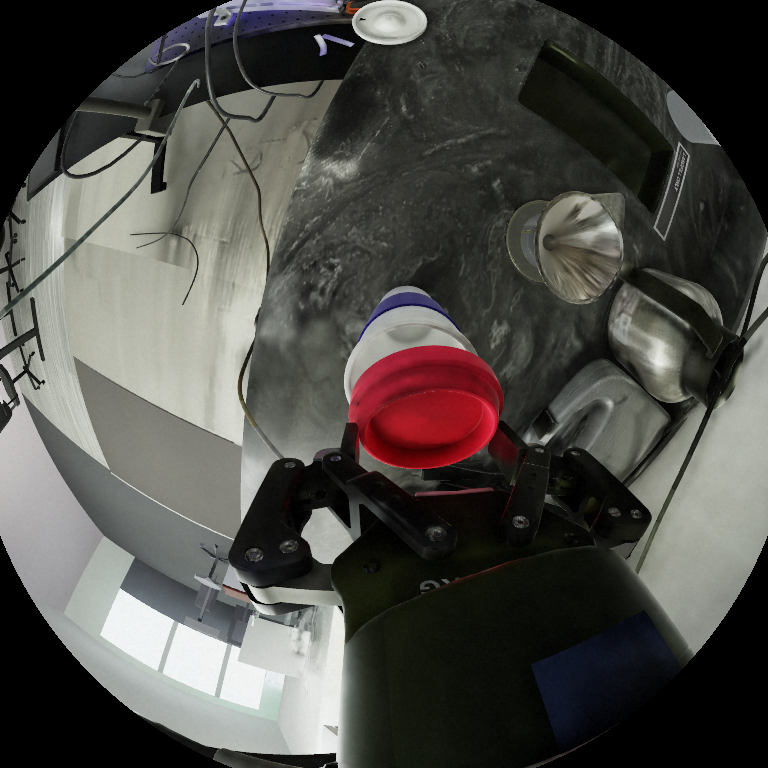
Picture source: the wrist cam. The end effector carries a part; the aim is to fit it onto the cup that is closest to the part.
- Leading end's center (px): [425, 404]
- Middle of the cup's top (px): [414, 388]
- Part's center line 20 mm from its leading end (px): [429, 432]
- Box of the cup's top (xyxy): [343, 320, 483, 440]
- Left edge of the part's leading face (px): [352, 413]
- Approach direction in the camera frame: [0.04, -0.51, 0.86]
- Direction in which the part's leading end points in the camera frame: [-0.02, -0.71, 0.71]
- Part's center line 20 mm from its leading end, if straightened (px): [428, 425]
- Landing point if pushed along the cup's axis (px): [424, 393]
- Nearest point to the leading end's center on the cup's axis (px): [415, 399]
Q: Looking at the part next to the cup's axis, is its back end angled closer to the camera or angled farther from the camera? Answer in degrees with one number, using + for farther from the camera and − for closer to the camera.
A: +15
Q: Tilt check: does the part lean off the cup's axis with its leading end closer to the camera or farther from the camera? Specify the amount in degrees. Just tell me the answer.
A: Closer, 15°
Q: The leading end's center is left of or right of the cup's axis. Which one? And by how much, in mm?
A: Right, 6 mm
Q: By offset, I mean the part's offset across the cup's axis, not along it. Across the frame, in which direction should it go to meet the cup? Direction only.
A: left
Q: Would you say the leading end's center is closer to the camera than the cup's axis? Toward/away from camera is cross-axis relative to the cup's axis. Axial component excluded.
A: No
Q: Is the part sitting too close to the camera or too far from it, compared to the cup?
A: Too far
